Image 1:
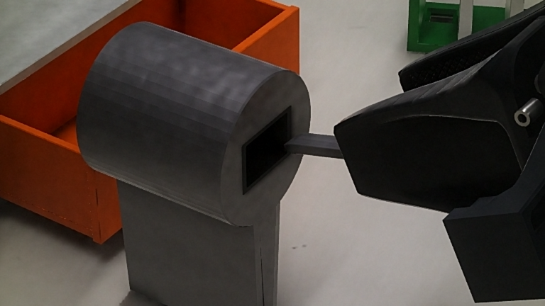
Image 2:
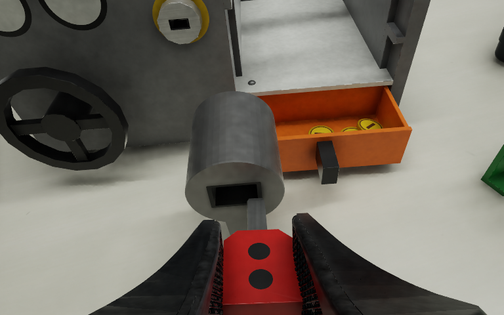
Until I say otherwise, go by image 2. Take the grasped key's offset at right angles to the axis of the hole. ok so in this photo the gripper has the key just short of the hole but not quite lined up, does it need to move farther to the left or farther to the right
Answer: farther to the left
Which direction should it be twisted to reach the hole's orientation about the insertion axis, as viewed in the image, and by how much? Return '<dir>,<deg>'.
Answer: counterclockwise,3
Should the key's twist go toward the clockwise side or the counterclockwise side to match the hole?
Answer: counterclockwise
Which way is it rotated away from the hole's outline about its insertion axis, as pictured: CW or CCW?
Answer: CW
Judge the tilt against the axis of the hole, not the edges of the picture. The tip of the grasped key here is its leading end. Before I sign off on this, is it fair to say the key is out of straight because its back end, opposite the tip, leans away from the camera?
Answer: No
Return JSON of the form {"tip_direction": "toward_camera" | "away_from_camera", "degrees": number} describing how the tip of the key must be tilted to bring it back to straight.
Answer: {"tip_direction": "toward_camera", "degrees": 15}
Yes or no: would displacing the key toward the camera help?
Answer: Yes
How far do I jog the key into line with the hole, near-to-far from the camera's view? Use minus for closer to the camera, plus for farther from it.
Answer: -1.5 mm
